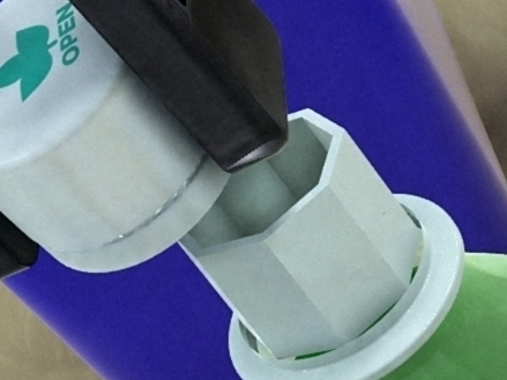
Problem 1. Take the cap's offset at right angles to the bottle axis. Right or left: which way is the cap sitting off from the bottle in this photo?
left

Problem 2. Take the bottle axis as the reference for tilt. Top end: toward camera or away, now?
toward
